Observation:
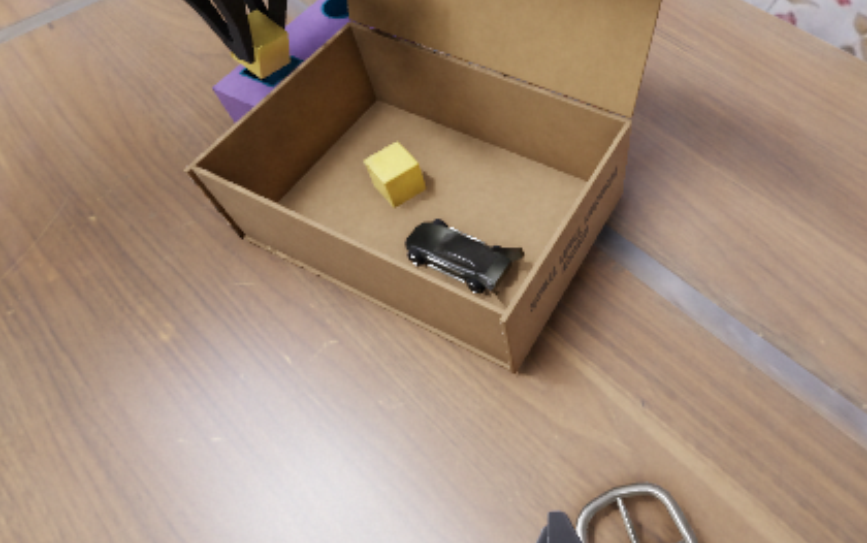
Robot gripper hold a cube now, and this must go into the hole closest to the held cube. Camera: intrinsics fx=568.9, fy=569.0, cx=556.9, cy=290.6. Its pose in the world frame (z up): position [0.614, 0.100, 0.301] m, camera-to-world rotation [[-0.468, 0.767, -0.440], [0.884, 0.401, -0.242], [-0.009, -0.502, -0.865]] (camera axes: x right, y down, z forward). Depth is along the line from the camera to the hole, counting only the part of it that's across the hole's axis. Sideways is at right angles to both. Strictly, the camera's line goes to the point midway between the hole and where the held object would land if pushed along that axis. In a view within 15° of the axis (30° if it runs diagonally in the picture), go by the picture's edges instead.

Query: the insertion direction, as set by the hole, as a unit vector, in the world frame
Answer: [0.00, 0.00, -1.00]
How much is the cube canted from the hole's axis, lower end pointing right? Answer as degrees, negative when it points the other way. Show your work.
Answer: Lower end at (261, 60)
20 mm back along its center line: (258, 35)
If it were straight, that would be at (247, 33)
The difference has a component of 9.2 px right
At about 1.62 px/mm, that's 9.2 / 1.62 = 5.7 mm
Its top leans asin(5.7 / 20) = 17° that way, so its lower end points left
So: -17
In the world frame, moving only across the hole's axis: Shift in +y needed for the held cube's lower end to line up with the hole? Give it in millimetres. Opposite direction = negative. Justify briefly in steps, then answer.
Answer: Move right ≈ 3.6 mm, along [-0.86, 0.51, 0.00]
Move away from the camera ≈ 1.8 mm, along [-0.51, -0.86, 0.00]
y: 3.6 × 0.51 + 1.8 × -0.86 = 0.3 mm
So: 0.3
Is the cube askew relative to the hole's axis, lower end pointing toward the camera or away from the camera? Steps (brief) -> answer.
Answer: Lower end at (261, 60)
20 mm back along its center line: (258, 35)
If it were straight, that would be at (247, 33)
The difference has a component of 3.8 px toward the camera
At about 0.95 px/mm, that's 3.8 / 0.95 = 4.0 mm
Its top leans asin(4.0 / 20) = 12° that way, so its lower end points away from the camera
So: Away
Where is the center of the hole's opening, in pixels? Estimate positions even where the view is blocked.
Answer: (271, 66)
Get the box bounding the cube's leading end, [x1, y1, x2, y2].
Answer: [230, 40, 290, 79]
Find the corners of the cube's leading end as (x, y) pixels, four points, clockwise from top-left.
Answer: (230, 56), (260, 40), (290, 62), (261, 79)
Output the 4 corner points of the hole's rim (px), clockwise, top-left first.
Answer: (241, 72), (269, 49), (300, 61), (272, 85)
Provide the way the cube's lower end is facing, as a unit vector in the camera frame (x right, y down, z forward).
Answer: [-0.34, 0.45, 0.83]
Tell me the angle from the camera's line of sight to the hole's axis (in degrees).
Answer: 56°
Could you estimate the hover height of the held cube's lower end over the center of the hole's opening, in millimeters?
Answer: 8.3 mm
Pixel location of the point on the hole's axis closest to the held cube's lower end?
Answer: (265, 56)
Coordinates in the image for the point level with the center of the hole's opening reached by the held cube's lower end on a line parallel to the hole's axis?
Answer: (266, 70)
